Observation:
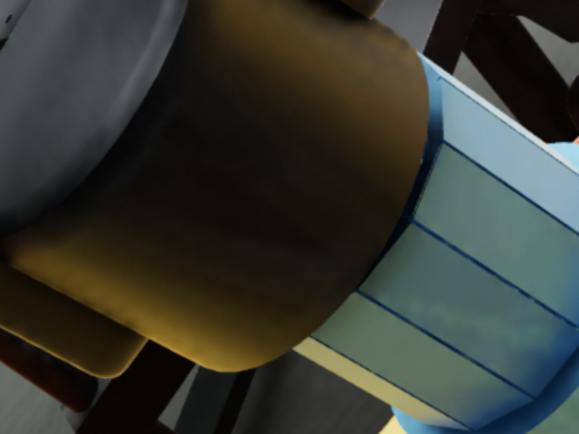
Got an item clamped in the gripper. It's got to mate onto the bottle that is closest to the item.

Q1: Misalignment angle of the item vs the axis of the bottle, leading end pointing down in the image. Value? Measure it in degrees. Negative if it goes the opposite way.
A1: 0
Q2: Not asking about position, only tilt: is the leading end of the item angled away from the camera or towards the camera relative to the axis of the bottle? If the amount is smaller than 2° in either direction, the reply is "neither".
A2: neither
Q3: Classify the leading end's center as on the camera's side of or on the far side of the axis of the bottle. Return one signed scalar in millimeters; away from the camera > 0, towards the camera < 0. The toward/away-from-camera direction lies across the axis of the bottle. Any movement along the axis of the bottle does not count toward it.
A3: -1.5
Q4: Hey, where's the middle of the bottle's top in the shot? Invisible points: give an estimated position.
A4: (327, 182)
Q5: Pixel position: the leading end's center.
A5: (293, 194)
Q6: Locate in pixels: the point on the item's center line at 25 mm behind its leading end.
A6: (92, 70)
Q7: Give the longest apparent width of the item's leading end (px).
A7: 384 px
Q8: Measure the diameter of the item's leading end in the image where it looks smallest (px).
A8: 196 px
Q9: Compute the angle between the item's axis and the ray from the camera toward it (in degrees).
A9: 59°
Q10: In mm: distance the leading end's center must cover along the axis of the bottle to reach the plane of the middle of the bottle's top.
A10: 3.4 mm
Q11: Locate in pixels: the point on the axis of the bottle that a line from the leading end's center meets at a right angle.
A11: (302, 166)
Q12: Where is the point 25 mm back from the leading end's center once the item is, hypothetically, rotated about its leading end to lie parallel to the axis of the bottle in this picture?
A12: (93, 68)
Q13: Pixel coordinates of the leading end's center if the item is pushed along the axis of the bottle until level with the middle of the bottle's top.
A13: (319, 210)
